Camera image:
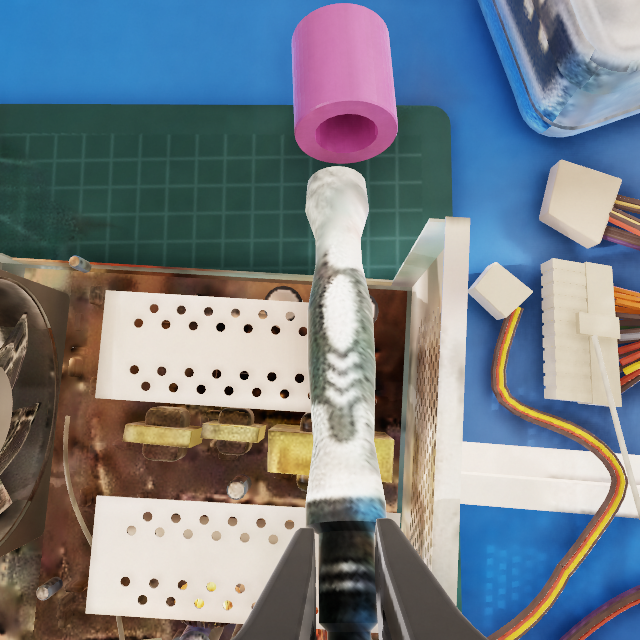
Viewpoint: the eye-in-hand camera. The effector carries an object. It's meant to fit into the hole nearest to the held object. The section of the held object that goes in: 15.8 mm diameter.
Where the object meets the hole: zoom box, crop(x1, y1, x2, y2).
crop(120, 30, 490, 400)
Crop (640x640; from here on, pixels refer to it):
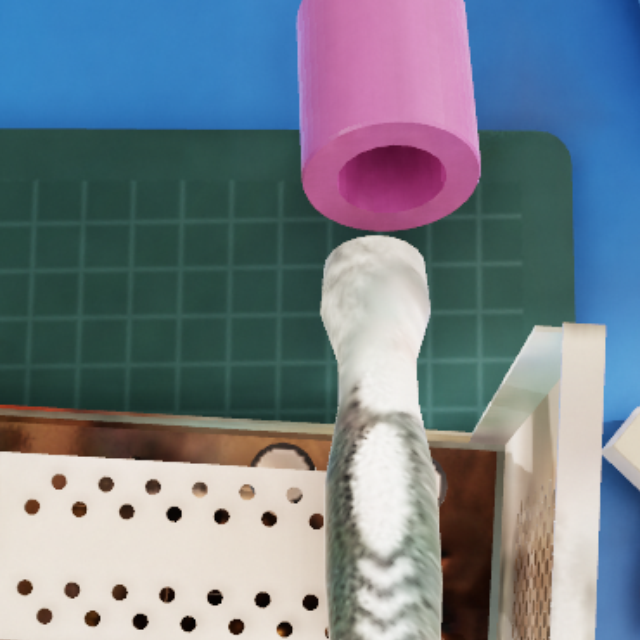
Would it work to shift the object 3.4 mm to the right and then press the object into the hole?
Not yet. Tilt the object's tail end 7 deg further from the camera, pivoting on its leading end. Then make that move, and push it straight in.
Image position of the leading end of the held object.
(374,265)
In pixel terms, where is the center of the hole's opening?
(391,180)
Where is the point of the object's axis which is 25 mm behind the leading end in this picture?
(377,410)
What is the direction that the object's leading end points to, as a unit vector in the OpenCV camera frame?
[-0.01, -0.90, 0.44]
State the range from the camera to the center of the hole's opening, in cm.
16.7 cm
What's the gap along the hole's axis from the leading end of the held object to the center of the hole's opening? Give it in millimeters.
14.7 mm
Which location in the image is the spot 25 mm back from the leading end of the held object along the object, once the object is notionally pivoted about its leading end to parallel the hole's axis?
(383,420)
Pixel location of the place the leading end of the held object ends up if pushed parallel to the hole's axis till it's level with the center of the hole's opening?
(369,182)
